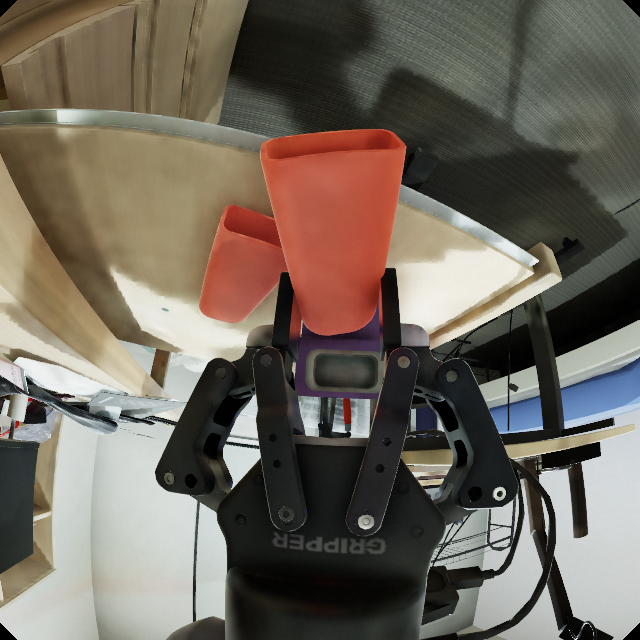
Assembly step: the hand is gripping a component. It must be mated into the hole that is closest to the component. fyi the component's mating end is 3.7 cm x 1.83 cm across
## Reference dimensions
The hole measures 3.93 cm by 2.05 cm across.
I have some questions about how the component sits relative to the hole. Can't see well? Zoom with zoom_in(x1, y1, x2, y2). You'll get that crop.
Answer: zoom_in(200, 90, 580, 470)
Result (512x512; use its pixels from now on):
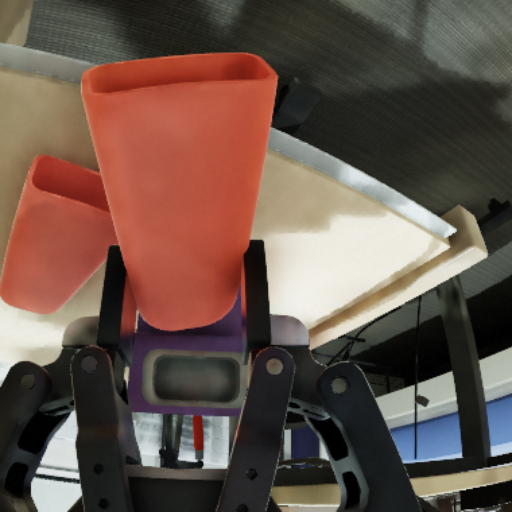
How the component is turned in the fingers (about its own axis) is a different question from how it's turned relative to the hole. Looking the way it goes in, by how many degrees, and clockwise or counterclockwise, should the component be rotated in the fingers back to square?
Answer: It should be rotated 11° clockwise back to square.
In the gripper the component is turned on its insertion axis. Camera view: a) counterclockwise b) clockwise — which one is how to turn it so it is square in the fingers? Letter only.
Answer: b
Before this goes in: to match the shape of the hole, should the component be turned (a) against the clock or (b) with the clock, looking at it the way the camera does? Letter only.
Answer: b
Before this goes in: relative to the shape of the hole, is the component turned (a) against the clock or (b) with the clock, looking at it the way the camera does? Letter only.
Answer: a
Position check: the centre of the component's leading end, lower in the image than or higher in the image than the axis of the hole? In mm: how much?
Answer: higher, 25.7 mm
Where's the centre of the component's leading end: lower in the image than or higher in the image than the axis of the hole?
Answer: higher
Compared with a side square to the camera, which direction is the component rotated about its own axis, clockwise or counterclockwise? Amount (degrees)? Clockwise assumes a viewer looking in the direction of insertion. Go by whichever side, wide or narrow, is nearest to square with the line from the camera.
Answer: counterclockwise, 8 degrees
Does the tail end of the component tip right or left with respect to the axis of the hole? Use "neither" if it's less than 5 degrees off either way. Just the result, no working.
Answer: neither
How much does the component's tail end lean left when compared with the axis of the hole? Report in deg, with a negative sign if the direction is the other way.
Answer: 1
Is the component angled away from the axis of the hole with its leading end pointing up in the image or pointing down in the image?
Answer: down
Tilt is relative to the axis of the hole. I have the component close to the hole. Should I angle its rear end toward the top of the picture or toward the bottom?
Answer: Bottom
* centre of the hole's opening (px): (196, 378)
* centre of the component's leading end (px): (185, 314)
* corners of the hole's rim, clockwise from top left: (153, 354), (240, 357), (239, 403), (151, 399)
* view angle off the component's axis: 34 degrees
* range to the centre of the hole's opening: 18.4 cm
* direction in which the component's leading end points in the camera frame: [0.06, 0.56, 0.82]
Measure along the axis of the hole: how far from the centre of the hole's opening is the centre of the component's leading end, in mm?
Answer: Hard to tell when looking along the axis: probably 3 to 22 mm. A side view would help.
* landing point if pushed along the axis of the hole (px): (185, 322)
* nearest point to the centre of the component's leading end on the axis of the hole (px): (198, 377)
